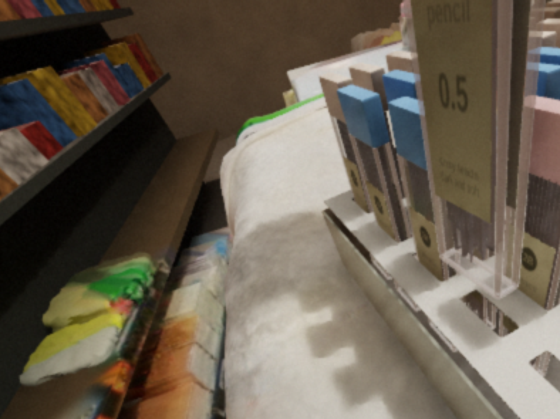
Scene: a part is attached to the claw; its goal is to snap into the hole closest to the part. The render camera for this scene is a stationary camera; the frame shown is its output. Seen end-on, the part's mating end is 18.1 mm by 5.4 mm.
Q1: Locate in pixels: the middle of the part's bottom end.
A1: (475,272)
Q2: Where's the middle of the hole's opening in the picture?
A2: (487,312)
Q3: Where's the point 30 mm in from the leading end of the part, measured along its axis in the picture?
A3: (468,80)
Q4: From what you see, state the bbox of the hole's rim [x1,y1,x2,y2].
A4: [459, 290, 519, 336]
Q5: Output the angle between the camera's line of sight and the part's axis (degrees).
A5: 52°
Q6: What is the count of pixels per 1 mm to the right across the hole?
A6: 4.1
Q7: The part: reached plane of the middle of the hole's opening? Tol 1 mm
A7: No
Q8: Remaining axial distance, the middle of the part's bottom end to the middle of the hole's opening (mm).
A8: 19.0 mm
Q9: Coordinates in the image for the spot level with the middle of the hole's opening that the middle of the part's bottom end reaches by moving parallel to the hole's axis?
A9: (477,335)
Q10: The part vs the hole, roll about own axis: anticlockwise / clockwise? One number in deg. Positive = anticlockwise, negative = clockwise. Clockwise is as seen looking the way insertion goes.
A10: 3
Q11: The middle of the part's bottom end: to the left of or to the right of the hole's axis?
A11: Left
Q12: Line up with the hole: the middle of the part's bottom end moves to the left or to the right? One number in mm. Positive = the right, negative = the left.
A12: 2.5
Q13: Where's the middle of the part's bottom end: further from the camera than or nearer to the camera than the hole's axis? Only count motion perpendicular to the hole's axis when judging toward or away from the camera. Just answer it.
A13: Nearer
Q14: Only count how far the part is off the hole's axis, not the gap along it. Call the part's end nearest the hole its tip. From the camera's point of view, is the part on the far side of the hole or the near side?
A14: The near side
